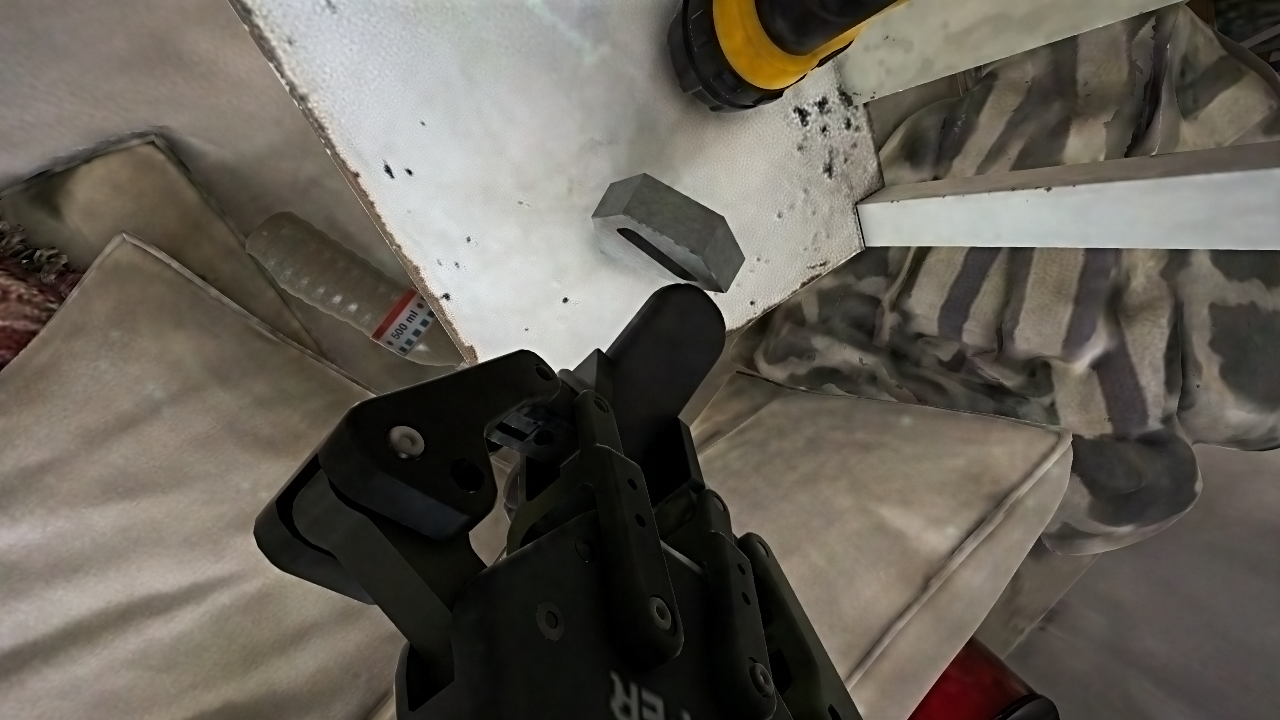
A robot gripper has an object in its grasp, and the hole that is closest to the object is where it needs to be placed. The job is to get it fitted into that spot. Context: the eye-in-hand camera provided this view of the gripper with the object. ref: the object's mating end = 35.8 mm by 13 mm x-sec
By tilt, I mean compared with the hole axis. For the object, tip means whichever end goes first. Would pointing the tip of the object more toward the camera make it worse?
No
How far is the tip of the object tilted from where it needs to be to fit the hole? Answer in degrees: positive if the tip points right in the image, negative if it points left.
+8°
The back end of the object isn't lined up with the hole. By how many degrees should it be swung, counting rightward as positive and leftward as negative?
+8°
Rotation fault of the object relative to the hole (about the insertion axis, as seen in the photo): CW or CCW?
CCW
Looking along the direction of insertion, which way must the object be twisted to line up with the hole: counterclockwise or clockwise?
clockwise
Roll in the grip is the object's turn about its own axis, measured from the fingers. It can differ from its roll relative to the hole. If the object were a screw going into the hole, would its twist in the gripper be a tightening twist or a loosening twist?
It would be a tightening twist of 3 degrees.
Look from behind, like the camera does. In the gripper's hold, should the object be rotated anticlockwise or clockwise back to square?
It should be rotated anticlockwise by 3 degrees.
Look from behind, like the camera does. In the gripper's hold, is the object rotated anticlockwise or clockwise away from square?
It's rotated clockwise by 3 degrees.
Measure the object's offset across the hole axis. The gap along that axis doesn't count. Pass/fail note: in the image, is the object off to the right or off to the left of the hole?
Off to the right
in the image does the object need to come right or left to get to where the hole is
left
